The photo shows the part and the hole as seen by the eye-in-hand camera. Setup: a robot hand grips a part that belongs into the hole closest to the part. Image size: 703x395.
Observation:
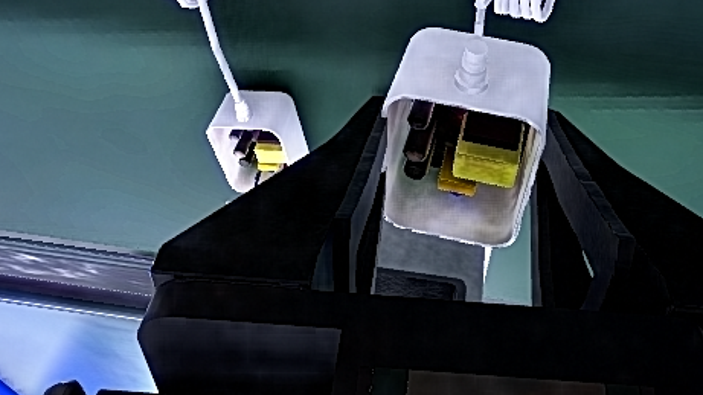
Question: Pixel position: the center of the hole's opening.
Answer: (402, 312)
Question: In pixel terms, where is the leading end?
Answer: (453, 200)
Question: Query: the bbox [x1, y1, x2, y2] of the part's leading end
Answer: [390, 155, 512, 251]
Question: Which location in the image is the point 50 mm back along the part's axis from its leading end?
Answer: (475, 60)
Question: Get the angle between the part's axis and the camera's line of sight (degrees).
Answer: 36°
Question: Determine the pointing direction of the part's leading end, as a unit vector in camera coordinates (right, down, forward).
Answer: [-0.07, 0.70, 0.71]
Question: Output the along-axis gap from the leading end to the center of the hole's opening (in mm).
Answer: 63 mm
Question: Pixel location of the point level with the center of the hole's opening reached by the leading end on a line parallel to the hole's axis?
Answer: (434, 317)
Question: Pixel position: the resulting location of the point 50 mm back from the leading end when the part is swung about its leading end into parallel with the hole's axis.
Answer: (477, 55)
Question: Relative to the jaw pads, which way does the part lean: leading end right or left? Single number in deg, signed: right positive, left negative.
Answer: 0
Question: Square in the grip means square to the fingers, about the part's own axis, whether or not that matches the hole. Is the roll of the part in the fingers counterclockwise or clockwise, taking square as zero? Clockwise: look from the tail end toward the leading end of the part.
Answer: clockwise
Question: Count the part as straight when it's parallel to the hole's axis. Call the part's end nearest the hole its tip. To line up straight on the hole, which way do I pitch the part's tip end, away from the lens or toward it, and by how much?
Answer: Toward the lens, 2°
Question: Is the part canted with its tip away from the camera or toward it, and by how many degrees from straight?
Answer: Tip away from the camera, 2°
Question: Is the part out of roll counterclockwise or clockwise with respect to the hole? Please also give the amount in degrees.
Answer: clockwise, 5°
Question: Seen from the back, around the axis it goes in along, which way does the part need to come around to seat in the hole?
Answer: Counterclockwise
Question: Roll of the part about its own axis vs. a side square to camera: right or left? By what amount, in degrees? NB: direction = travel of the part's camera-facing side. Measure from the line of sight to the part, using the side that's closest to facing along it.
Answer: left, 3°
